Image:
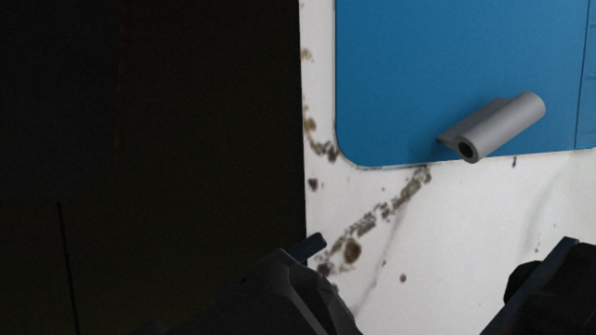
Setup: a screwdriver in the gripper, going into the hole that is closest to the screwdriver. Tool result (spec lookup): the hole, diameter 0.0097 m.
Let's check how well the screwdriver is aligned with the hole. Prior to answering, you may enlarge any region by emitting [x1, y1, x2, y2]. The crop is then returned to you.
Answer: [190, 20, 500, 330]
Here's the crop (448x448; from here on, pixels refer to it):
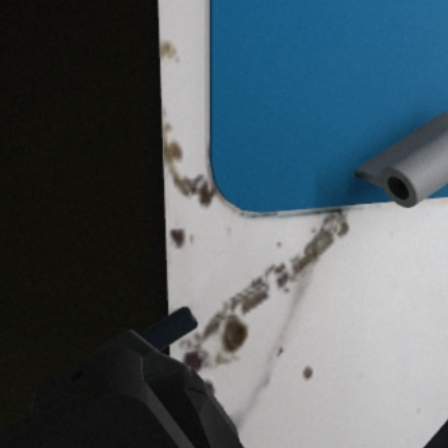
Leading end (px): (193, 314)
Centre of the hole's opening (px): (398, 188)
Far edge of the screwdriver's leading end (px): (193, 314)
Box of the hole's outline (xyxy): [387, 176, 408, 199]
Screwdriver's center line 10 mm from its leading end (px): (168, 330)
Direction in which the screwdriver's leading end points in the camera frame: [0.84, -0.54, -0.01]
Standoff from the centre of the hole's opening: 86 mm
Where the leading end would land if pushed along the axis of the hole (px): (384, 185)
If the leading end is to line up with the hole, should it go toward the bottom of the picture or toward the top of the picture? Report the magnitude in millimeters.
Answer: Down, 4 mm
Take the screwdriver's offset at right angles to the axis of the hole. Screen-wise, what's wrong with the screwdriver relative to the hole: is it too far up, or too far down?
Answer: It's too far up on the screen.
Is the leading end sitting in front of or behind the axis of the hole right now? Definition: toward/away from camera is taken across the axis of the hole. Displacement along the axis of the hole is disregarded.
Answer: Behind
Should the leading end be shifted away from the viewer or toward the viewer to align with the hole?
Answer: Toward
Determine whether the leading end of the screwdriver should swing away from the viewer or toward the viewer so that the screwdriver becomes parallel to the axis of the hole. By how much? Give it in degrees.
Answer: Away, 12 degrees
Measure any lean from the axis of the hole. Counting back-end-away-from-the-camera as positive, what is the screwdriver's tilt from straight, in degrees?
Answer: 12 degrees
